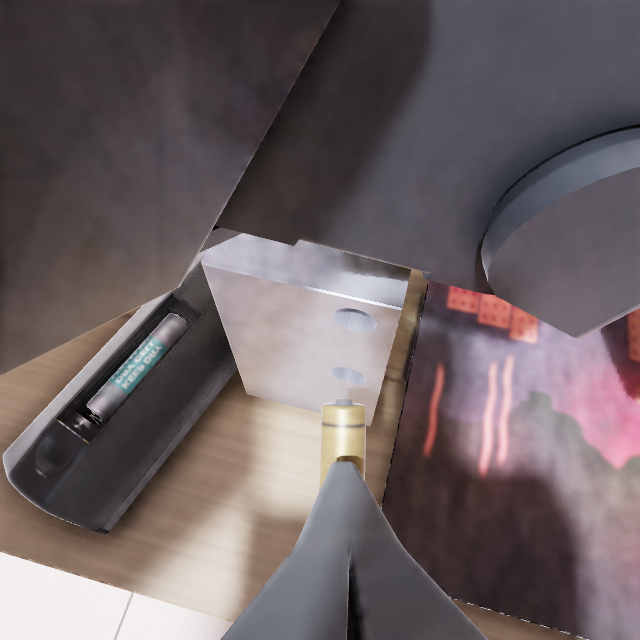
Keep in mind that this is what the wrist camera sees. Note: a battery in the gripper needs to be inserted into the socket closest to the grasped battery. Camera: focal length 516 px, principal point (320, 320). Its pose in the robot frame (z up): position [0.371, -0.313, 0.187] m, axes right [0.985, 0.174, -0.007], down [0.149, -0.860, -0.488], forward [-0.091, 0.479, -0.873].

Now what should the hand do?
Swing the battery's rear end 13.8° left and 24.9° closer to the camera, pivoting on its leading end. Move the battery 2.3 mm left and 1.0 mm closer to the camera. Then guide it straight in.

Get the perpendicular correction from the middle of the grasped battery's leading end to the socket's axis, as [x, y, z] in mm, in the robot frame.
[-2.3, 0.2, 1.2]

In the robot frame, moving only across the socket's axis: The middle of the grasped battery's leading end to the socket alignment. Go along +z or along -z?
+z

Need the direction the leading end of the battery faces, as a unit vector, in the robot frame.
[-0.13, 0.90, 0.42]

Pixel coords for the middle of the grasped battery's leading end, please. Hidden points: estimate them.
(343, 399)

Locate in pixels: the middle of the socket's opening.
(354, 320)

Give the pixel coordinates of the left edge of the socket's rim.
(333, 314)

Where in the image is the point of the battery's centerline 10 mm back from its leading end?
(342, 443)

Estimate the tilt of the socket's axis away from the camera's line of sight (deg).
61.0°

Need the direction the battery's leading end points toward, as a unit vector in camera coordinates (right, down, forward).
[0.03, -1.00, 0.07]

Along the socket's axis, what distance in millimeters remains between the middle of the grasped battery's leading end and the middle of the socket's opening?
20.0 mm

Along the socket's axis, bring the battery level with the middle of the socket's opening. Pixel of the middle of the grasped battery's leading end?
(363, 325)
